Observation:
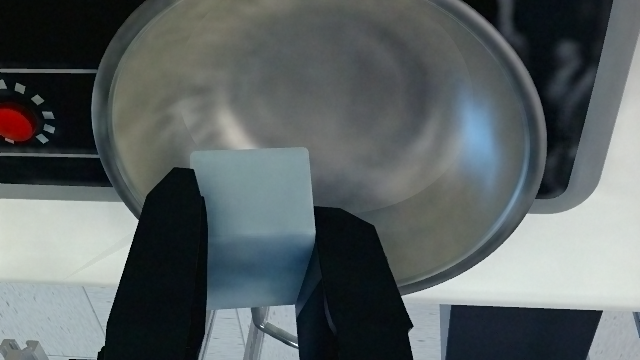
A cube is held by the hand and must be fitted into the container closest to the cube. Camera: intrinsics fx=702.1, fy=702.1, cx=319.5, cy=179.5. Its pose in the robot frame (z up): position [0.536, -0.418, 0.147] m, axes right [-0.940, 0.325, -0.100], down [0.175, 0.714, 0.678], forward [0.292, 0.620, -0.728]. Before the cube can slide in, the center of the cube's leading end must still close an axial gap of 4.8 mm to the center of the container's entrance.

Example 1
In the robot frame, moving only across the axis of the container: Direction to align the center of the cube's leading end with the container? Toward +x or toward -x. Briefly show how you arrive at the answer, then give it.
Move to the right ≈ 12.2 mm, along [-0.87, 0.50, 0.00]
Move away from the viewer ≈ -6.2 mm, along [0.50, 0.87, 0.00]
x: 12.2 × -0.87 + -6.2 × 0.5 = -13.7 mm
Answer: -x
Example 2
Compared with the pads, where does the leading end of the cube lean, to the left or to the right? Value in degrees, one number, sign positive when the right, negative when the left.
0
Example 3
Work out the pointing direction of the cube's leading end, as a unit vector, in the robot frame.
[0.17, -0.12, -0.98]
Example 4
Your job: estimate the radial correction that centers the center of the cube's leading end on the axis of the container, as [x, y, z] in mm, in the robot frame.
[-13.6, 0.6, 0.0]
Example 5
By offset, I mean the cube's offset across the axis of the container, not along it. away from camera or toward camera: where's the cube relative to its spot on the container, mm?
away from camera, 6.2 mm
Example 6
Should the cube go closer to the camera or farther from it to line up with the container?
Closer
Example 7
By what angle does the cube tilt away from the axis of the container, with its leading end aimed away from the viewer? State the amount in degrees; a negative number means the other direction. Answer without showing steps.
-1
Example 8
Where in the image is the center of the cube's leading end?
(251, 188)
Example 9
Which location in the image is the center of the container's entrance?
(312, 165)
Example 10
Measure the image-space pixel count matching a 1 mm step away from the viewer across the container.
3.4
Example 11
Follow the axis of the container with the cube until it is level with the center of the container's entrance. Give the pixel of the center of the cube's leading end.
(254, 173)
